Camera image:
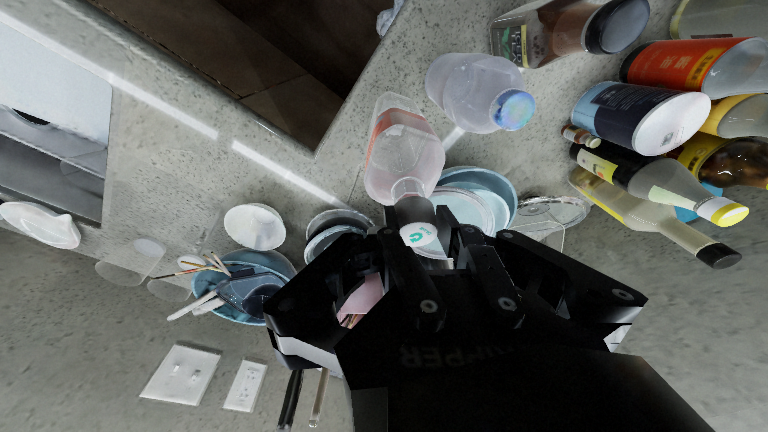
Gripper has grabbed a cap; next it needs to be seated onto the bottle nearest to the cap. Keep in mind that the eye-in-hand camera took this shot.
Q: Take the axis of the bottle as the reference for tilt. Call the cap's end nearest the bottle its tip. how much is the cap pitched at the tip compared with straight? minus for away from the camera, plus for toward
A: +13°
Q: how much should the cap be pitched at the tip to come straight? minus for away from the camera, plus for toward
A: -13°
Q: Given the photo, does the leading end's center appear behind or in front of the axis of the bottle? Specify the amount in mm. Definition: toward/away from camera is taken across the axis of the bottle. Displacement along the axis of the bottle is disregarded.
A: In front, 8.2 mm
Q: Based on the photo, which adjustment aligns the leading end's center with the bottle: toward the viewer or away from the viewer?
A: Away
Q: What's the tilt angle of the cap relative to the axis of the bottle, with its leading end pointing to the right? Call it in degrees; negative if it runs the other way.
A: 2
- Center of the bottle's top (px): (410, 205)
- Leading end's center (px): (412, 211)
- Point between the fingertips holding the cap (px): (413, 217)
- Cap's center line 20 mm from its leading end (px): (415, 231)
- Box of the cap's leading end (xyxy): [391, 195, 433, 224]
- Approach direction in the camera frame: [-0.02, -0.59, 0.81]
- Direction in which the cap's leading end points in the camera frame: [-0.04, -0.75, 0.66]
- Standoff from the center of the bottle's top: 20.1 mm
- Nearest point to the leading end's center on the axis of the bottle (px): (413, 219)
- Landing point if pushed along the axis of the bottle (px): (409, 197)
